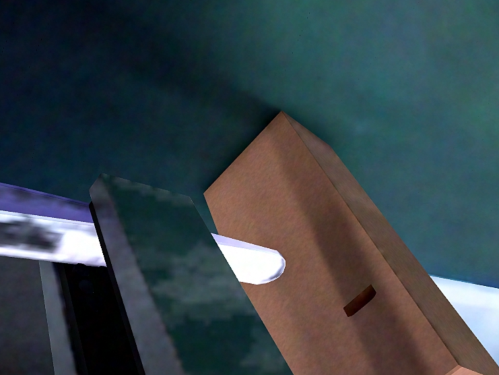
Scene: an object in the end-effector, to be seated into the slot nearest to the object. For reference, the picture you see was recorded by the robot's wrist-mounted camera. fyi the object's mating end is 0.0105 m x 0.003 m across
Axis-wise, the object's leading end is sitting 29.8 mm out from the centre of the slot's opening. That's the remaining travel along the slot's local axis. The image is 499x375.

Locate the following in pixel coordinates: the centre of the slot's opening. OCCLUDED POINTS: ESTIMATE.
(359, 301)

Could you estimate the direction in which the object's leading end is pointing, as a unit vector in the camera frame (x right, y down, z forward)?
[0.72, 0.27, 0.64]

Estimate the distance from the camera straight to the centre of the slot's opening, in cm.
15.1 cm

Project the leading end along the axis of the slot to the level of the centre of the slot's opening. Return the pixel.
(343, 298)

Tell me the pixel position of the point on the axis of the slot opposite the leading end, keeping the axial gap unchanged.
(296, 273)

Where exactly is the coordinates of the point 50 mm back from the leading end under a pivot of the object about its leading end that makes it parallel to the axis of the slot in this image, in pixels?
(119, 202)

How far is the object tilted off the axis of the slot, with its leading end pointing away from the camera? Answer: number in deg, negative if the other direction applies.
+1

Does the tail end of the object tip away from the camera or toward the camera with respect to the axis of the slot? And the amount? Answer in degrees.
toward, 1°

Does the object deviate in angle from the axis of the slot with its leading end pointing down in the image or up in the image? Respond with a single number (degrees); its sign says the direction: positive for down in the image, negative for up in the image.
-8

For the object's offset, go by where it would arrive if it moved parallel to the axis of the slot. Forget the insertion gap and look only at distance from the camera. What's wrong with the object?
Too far from the camera.

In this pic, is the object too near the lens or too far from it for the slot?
Too far
